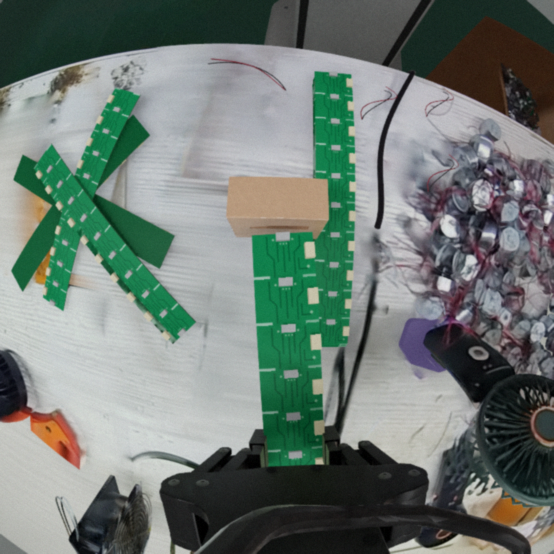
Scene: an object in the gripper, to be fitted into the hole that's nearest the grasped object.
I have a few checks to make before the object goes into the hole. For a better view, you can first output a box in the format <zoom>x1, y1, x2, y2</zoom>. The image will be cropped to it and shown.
<zoom>160, 180, 430, 450</zoom>
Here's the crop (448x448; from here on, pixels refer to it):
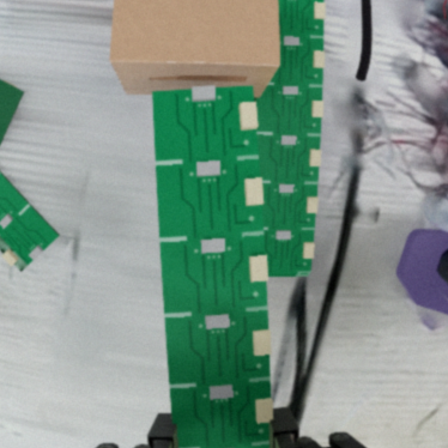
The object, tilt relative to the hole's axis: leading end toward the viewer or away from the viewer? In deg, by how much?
0.4° away
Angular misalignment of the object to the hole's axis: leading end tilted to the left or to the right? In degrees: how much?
4.8° left
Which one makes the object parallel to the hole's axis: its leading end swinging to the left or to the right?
right
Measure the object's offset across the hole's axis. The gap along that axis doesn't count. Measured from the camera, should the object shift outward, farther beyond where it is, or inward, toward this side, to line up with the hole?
Outward
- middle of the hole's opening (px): (197, 77)
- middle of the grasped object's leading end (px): (202, 87)
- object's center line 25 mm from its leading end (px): (208, 169)
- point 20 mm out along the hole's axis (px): (196, 134)
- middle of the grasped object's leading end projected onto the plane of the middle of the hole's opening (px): (203, 60)
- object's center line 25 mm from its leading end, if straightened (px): (201, 170)
